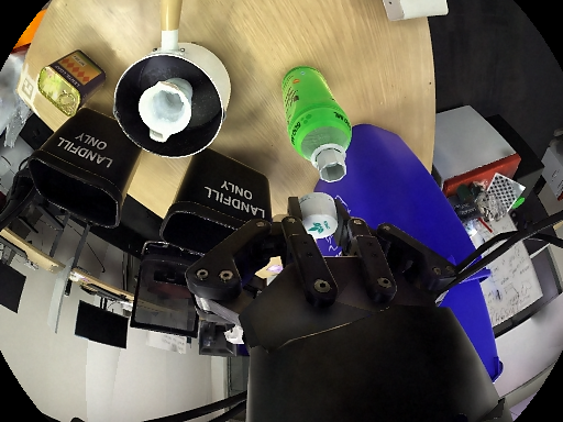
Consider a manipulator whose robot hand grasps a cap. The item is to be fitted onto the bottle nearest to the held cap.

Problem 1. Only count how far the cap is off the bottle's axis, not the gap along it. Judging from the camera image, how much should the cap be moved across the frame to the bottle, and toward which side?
20.0 mm toward the right

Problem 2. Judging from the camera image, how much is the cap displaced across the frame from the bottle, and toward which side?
20.0 mm toward the left

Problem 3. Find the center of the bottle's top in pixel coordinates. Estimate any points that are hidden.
[333, 172]

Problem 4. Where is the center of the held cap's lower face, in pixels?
[315, 205]

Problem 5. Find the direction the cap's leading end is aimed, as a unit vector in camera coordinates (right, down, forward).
[0.00, -0.76, 0.65]

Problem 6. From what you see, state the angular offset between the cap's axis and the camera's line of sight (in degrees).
49

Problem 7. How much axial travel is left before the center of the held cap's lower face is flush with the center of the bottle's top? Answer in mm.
29.5 mm

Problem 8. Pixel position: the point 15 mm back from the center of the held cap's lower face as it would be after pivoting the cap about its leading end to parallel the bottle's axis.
[318, 222]

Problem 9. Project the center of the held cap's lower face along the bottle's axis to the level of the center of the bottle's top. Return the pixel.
[310, 177]
